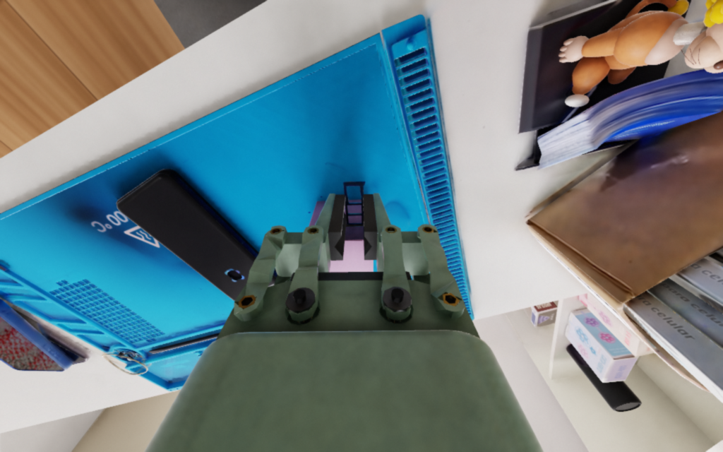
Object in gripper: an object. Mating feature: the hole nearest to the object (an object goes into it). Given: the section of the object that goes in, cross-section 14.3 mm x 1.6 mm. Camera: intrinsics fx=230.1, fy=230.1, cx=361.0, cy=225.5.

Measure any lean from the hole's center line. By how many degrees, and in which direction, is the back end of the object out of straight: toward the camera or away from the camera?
4°, toward the camera

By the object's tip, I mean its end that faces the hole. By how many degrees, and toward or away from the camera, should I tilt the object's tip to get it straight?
4 degrees, toward the camera.

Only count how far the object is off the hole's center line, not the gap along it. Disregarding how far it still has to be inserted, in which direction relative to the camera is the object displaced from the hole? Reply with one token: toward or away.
toward

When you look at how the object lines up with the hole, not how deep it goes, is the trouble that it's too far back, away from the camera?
No
